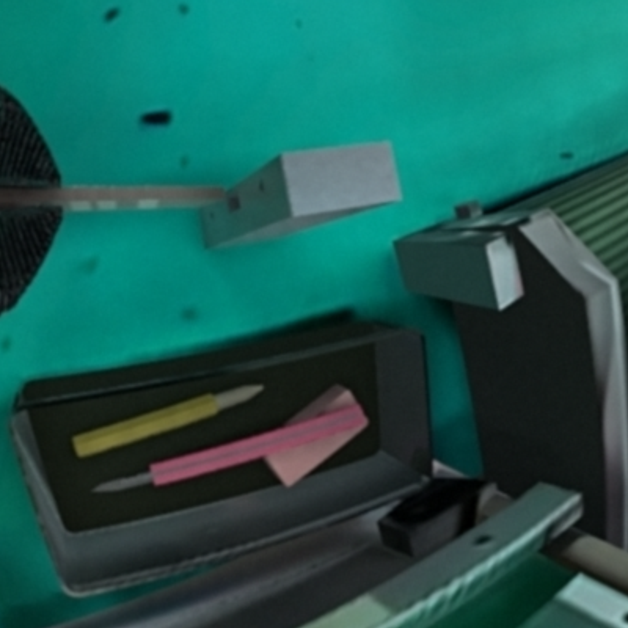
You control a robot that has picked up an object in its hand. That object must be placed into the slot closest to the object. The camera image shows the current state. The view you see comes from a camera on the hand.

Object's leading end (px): [214, 196]

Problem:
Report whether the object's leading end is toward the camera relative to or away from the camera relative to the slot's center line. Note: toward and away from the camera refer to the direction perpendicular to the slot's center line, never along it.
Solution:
Away

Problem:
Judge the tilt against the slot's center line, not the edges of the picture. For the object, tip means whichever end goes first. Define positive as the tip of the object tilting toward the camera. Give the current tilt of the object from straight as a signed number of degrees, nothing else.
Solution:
-28

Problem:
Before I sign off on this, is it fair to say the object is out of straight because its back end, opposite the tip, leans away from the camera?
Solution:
No
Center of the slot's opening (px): [233, 203]
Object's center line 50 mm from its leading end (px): [111, 198]

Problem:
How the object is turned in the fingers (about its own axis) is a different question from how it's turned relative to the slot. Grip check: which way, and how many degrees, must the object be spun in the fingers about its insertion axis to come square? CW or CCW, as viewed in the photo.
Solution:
CW 13°

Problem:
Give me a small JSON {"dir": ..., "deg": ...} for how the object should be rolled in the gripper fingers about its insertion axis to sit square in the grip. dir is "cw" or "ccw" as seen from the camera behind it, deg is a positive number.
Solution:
{"dir": "cw", "deg": 13}
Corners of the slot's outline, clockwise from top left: [226, 198], [237, 191], [240, 208], [229, 214]

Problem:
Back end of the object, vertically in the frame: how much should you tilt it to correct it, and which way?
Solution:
5°, down

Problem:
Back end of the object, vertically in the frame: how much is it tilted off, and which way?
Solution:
5°, up
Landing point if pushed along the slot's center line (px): [227, 194]
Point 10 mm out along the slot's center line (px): [209, 206]
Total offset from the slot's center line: 8.2 mm
